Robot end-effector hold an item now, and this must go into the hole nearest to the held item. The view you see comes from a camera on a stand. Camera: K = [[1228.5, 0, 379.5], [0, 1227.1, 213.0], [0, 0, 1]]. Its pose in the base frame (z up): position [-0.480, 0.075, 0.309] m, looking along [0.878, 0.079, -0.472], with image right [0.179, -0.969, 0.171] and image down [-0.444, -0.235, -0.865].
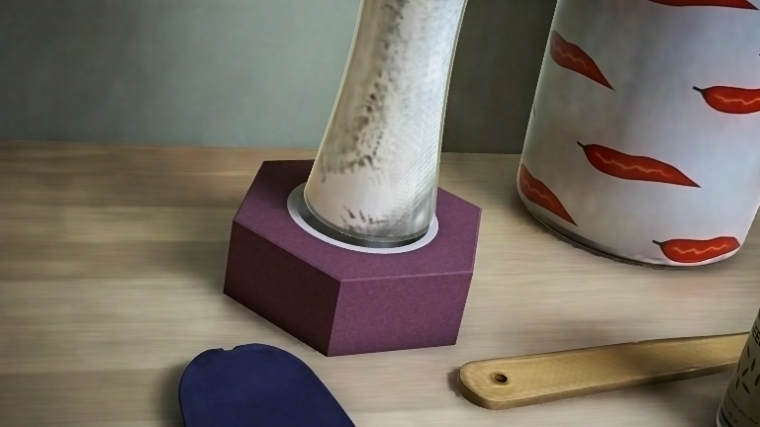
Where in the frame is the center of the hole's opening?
x=363, y=212
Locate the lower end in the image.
x=369, y=205
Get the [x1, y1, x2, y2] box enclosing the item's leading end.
[303, 170, 434, 243]
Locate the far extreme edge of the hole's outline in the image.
x=369, y=182
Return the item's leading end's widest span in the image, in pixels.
133 px
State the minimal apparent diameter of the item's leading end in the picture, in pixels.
69 px
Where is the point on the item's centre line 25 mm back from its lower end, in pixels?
x=379, y=158
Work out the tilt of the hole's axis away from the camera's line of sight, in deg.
61.7 degrees
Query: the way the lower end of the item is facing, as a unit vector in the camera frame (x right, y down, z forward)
[-0.19, 0.83, 0.52]
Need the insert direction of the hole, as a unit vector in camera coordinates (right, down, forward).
[-0.17, 0.86, 0.47]
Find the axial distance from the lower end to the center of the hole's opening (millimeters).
3.9 mm
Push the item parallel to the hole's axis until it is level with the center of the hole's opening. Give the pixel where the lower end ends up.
x=368, y=212
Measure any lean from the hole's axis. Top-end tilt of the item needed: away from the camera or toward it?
The top end needs tilting 3.2° away from the camera.
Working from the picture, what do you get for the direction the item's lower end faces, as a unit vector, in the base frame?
[0.05, 0.02, -1.00]
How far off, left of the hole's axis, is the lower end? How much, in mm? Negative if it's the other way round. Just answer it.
-2.2
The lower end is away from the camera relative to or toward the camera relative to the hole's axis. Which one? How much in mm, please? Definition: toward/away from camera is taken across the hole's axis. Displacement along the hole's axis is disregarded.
Away, 1.2 mm
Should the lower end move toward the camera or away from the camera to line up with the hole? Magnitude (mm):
Toward, 1.2 mm
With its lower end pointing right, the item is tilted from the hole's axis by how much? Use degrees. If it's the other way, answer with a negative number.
-1.1
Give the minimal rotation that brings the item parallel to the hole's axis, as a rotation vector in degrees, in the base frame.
[-1, 3, 0]
